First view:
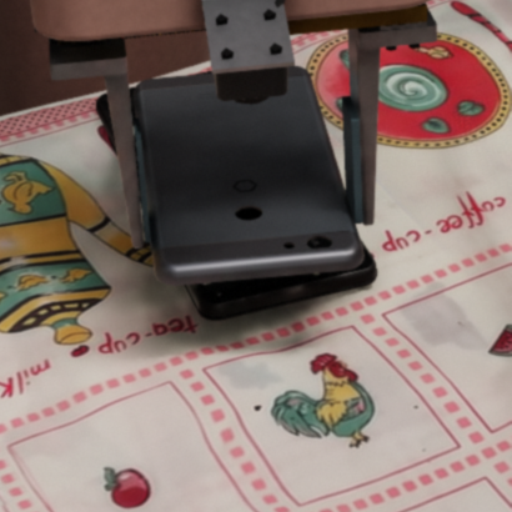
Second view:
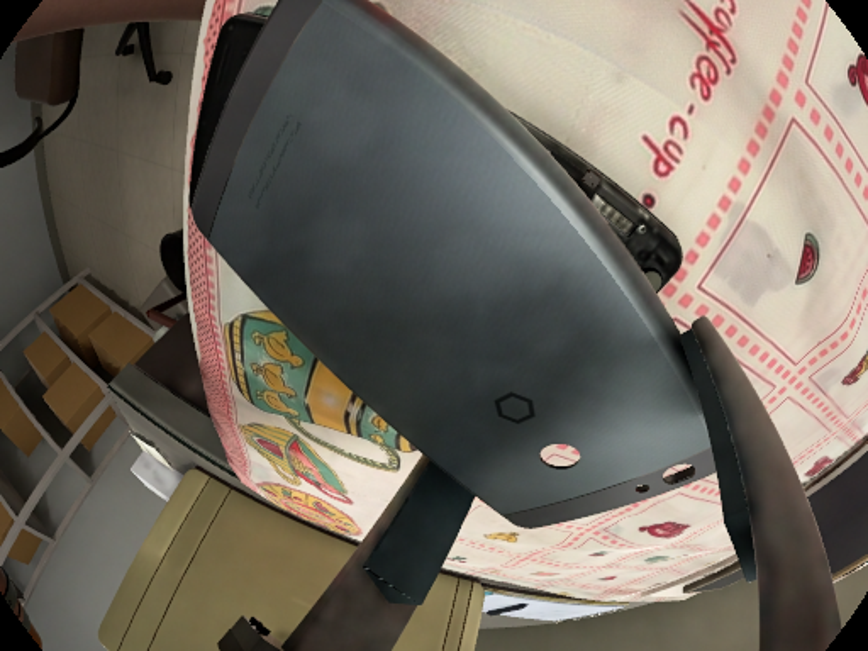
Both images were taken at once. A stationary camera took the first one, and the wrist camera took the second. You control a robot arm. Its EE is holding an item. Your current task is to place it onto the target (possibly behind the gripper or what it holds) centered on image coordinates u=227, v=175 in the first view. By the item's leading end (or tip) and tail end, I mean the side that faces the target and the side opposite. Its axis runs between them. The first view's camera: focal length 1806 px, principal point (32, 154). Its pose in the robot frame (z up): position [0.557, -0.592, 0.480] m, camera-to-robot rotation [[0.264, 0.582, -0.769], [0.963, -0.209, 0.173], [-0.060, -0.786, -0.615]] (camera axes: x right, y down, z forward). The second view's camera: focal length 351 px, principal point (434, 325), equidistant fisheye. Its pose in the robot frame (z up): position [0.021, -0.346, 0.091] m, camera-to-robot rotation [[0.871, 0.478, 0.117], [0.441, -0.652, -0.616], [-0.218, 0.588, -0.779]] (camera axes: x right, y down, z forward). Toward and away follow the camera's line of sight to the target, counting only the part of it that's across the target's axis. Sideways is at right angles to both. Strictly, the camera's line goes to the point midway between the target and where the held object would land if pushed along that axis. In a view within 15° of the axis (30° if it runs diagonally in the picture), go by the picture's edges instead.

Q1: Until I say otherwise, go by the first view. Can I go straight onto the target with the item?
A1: No. Swing the item's tail end 3° right and 8° towards the camera, pivoting on its leading end. Roll it 14° counterclockwise, as seen from its tail end. Shift the item 4.6 mm left and 25.7 mm away from the camera. Then slide it straight on.
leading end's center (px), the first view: (238, 171)
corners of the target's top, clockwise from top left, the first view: (91, 93), (246, 61), (382, 268), (204, 310)
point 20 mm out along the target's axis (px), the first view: (227, 136)
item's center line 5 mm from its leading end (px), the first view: (238, 160)
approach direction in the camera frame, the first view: [0.06, 0.79, 0.62]
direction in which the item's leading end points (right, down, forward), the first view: [0.10, 0.86, 0.50]
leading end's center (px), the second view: (453, 321)
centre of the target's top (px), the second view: (391, 212)
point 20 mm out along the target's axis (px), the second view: (361, 242)
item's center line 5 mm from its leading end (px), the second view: (446, 333)
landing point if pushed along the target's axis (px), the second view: (468, 273)
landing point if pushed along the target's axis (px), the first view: (238, 215)
